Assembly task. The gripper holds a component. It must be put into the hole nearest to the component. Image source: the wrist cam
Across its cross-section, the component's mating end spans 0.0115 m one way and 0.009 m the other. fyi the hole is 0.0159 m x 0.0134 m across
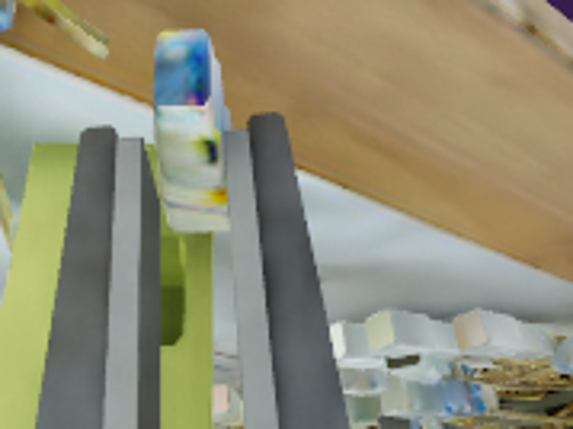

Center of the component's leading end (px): [202, 192]
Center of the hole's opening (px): [140, 287]
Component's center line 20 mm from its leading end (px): [190, 117]
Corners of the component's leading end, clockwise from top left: [171, 154], [233, 152], [236, 232], [168, 234]
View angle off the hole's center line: 20°
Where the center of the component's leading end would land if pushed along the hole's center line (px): [204, 248]
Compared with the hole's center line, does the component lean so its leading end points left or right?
Right
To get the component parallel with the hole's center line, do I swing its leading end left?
Yes
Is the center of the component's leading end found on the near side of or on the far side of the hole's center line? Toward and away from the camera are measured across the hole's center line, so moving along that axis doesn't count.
Far side
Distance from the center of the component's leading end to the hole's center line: 11 mm
